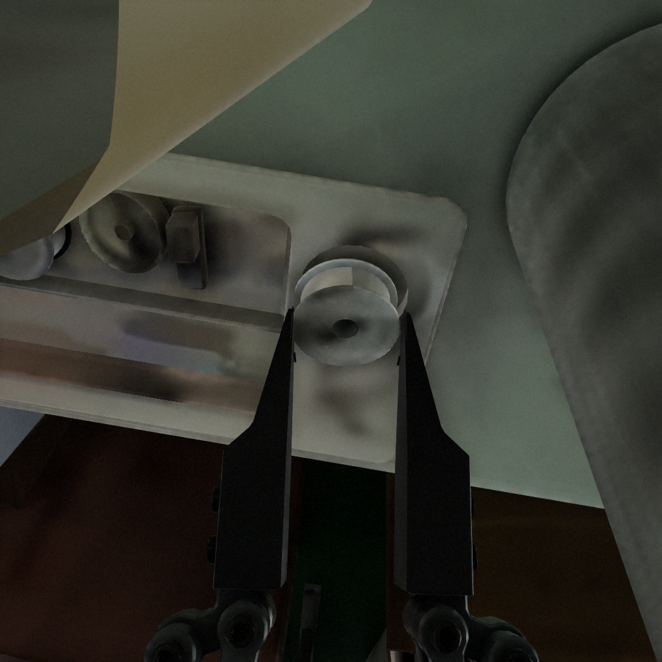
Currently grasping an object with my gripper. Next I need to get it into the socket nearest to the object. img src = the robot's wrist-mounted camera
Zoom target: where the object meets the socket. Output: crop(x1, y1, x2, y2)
crop(230, 200, 450, 420)
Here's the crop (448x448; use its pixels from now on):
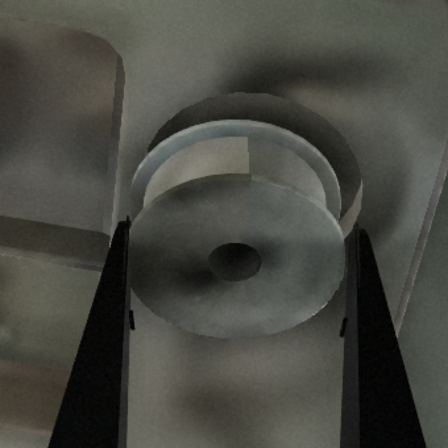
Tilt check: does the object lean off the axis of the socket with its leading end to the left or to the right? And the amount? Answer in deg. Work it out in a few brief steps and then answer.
Leading end at (234, 203)
10 mm back along its center line: (234, 259)
If it were straight, that would be at (226, 252)
The difference has a component of 9.2 px to the right
At about 8.71 px/mm, that's 9.2 / 8.71 = 1.1 mm
Its rear end leans asin(1.1 / 10) = 6° that way, so its leading end points to the left
Answer: 6 deg left
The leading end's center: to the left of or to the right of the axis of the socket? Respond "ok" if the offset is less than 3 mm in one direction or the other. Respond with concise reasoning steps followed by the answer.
Leading end at (234, 203), socket at (250, 190)
Gap along the axis ≈ 3.6 mm
Pushed straight in, it lands at (237, 186)
Its miss has a component of 13.3 px to the left
Scale that way ≈ 8.09 px/mm
Offset = 13.3 / 8.09 = 1.6 mm
Answer: ok
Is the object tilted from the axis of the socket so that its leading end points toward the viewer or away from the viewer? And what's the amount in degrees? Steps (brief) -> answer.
If it were straight, the object would be seen about 35° from end-on
It's seen about 41° from end-on
Its rear end leans 41 - 35 = 6° away from the viewer, so its leading end points toward the viewer
Answer: 6 deg toward
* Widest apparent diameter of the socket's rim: 224 px
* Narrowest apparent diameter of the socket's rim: 185 px
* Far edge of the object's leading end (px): (222, 277)
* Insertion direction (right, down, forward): [0.11, -0.60, 0.79]
